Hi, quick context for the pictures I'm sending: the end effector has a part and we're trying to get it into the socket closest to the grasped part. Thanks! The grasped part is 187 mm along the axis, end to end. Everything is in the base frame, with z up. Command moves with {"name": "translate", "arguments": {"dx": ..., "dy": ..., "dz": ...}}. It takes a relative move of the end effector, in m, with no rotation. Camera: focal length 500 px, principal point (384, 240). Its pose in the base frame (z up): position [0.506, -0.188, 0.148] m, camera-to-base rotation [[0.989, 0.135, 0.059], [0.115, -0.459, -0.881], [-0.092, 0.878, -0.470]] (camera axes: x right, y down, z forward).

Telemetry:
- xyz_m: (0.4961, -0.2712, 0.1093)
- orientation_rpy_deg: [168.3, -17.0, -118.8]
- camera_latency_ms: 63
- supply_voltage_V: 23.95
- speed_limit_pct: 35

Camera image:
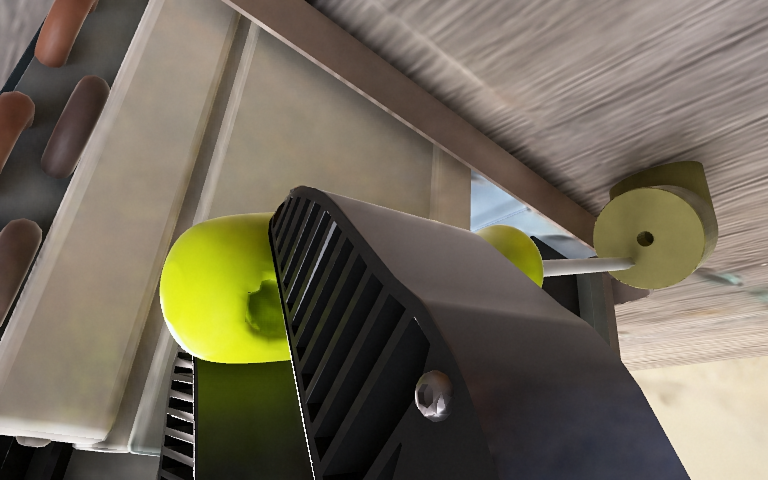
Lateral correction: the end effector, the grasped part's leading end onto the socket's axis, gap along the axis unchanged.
{"name": "translate", "arguments": {"dx": 0.0011, "dy": 0.0080, "dz": -0.0069}}
